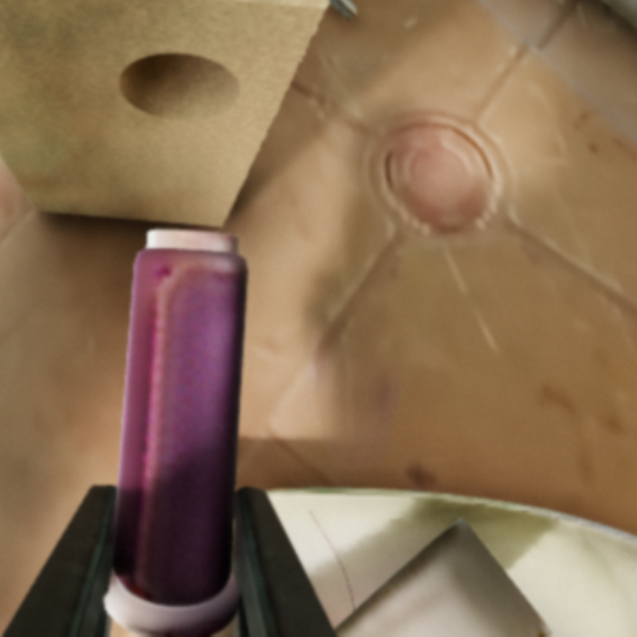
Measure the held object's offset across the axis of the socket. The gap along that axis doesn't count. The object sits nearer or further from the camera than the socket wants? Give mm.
Nearer, 3.4 mm.
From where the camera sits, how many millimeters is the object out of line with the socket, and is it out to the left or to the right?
4.7 mm, to the right
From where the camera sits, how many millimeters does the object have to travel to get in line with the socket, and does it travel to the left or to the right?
4.7 mm, to the left
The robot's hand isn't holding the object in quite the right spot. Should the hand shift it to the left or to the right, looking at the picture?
It should shift it to the left.
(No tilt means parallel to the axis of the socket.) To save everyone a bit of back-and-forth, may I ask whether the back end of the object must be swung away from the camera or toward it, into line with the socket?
Toward
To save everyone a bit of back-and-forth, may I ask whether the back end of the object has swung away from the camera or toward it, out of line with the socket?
Away
